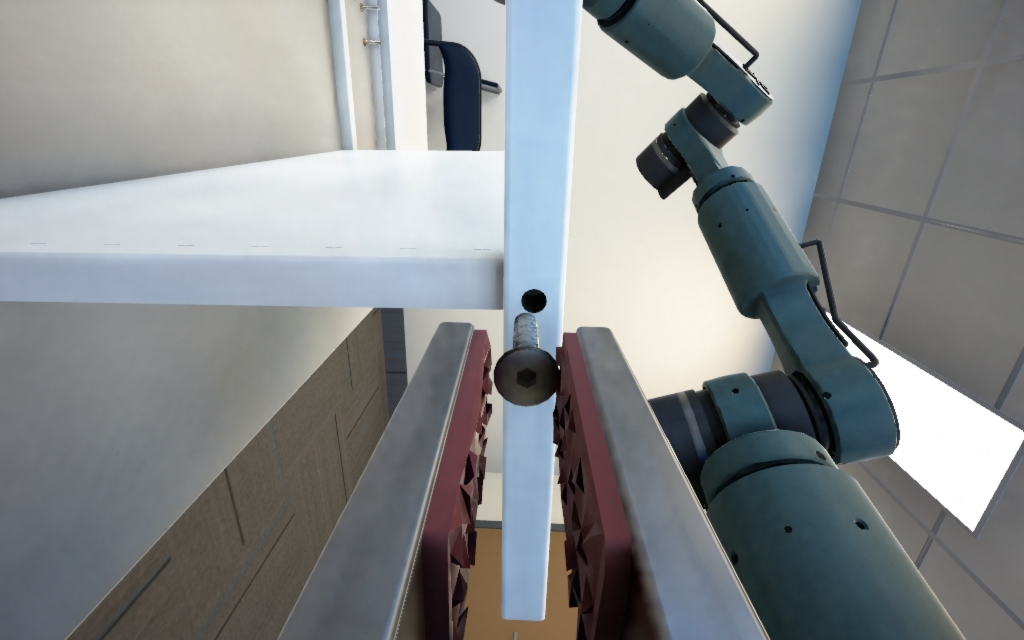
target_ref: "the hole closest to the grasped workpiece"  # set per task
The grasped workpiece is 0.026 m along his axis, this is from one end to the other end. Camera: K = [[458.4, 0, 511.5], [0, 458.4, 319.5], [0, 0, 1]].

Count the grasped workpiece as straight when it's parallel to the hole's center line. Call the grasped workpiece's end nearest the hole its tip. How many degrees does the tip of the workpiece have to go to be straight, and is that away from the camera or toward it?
4°, toward the camera
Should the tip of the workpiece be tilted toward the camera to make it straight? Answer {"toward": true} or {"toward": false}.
{"toward": true}
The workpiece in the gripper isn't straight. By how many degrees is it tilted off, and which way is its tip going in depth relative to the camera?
4°, tip away from the camera
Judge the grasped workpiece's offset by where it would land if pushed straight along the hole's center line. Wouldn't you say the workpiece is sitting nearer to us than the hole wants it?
Yes
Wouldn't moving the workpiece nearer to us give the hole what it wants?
No
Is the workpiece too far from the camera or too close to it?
Too close to the camera, by 2.9 mm.
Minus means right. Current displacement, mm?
1.9 mm
